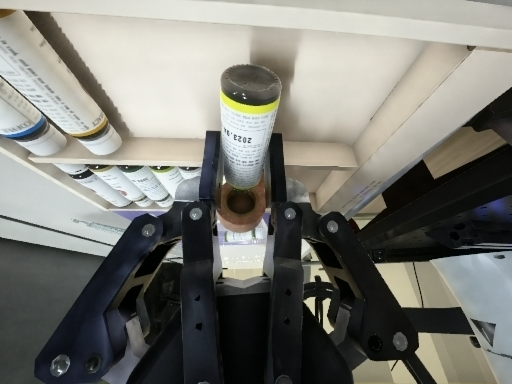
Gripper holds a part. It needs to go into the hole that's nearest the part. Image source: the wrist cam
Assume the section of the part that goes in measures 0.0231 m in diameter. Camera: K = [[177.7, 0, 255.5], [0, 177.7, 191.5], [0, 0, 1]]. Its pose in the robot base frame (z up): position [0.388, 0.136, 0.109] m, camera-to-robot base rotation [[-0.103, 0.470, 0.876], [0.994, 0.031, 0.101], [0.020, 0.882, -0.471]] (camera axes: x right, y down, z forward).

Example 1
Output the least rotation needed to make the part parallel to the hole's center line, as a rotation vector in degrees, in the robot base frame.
[0, 4, 1]
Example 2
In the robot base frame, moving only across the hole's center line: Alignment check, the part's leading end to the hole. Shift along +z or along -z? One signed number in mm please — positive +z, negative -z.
-3.7
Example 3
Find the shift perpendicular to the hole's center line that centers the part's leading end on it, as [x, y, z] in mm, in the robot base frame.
[0.0, 0.6, -3.7]
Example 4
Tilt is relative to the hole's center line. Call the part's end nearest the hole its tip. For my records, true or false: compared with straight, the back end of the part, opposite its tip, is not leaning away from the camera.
False
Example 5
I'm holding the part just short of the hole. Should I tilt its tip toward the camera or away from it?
Away from the camera.
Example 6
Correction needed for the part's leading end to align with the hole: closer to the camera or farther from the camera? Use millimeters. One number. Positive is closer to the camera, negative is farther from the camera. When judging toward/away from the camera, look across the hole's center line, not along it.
-3.8
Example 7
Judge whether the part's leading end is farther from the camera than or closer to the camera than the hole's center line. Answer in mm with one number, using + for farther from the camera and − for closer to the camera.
-3.8
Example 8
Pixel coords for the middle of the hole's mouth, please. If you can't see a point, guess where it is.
[241, 200]
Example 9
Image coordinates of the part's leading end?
[241, 183]
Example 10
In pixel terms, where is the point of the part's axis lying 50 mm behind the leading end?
[247, 122]
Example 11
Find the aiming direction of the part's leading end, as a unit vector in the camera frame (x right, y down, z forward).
[-0.12, 0.52, 0.84]
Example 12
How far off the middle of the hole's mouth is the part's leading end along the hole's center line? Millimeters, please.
34.0 mm
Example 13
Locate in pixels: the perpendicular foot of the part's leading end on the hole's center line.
[242, 179]
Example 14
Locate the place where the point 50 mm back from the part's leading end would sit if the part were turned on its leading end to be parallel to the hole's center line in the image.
[245, 127]
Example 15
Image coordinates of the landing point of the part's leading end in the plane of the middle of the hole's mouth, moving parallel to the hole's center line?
[240, 203]
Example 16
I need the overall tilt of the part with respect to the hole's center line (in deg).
3.7°
